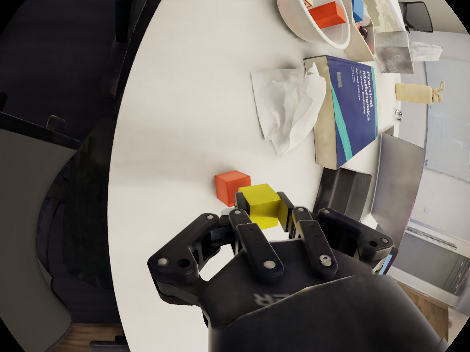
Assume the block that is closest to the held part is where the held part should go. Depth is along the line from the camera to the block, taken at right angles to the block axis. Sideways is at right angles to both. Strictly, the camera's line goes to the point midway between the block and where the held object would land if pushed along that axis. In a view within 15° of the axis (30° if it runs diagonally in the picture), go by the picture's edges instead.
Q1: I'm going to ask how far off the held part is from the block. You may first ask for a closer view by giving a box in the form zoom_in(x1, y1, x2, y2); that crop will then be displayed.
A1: zoom_in(190, 160, 290, 260)
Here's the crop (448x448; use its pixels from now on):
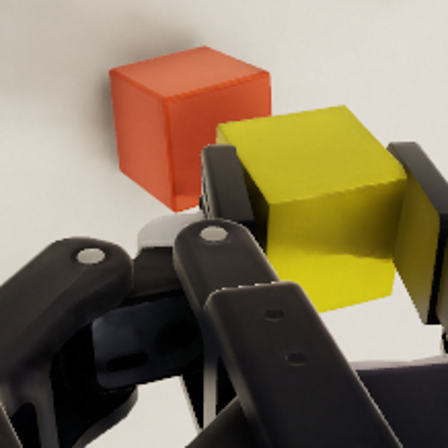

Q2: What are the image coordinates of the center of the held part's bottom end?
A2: (279, 173)

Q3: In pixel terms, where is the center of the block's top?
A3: (224, 143)

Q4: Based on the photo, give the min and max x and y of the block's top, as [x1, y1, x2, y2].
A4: [165, 70, 276, 216]

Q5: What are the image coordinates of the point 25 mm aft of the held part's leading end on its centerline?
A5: (325, 240)

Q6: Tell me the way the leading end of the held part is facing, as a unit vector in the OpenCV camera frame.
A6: [-0.29, -0.43, 0.86]

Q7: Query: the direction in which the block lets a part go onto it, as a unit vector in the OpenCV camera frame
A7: [-0.53, -0.24, 0.81]

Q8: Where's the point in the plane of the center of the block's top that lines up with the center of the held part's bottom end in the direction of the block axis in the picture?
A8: (225, 143)

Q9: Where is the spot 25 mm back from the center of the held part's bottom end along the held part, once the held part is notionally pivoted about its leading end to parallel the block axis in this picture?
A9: (354, 215)

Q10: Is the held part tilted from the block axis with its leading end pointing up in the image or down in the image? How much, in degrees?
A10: Up, 16 degrees

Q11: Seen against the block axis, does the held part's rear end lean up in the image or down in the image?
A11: Down

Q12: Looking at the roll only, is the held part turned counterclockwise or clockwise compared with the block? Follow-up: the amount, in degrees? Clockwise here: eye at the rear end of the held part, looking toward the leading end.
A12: 0 degrees

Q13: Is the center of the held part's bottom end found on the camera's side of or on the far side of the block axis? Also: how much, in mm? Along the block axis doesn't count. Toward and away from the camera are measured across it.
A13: Far side, 0.2 mm

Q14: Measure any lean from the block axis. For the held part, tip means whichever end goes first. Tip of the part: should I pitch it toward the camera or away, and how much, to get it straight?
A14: Toward, 6°

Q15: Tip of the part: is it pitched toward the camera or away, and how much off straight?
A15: Away, 6°

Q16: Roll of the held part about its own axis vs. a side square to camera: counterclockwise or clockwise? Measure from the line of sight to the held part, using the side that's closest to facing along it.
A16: Clockwise

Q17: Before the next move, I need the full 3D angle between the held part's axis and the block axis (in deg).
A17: 17 degrees
